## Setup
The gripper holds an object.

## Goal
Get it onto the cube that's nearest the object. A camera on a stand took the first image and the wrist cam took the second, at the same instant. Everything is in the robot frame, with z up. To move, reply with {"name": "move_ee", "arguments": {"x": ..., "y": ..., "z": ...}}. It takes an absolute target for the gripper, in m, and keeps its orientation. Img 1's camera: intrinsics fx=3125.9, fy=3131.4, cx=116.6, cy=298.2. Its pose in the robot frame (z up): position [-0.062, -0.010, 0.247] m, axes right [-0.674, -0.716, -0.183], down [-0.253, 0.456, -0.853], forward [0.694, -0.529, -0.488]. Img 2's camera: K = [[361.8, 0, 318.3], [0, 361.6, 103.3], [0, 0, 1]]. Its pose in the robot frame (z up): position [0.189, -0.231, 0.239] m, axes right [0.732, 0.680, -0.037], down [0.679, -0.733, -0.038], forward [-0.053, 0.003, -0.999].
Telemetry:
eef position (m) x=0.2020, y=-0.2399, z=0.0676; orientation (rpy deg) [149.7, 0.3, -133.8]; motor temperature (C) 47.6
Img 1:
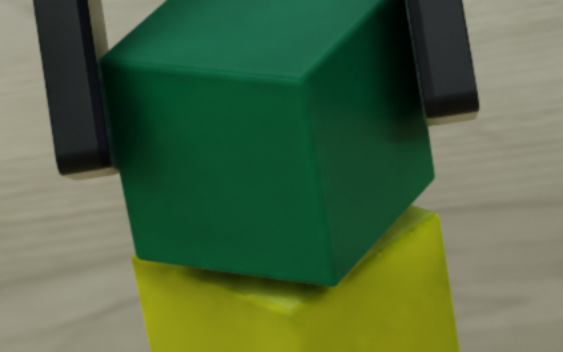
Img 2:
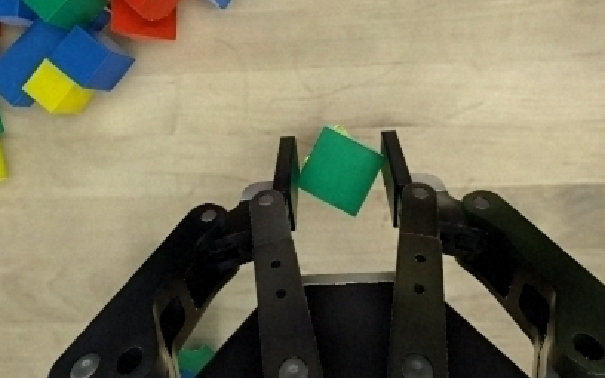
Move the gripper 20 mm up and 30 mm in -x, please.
{"name": "move_ee", "arguments": {"x": 0.1720, "y": -0.2399, "z": 0.0876}}
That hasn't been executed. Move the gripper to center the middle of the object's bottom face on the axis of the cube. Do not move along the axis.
{"name": "move_ee", "arguments": {"x": 0.2037, "y": -0.2404, "z": 0.0676}}
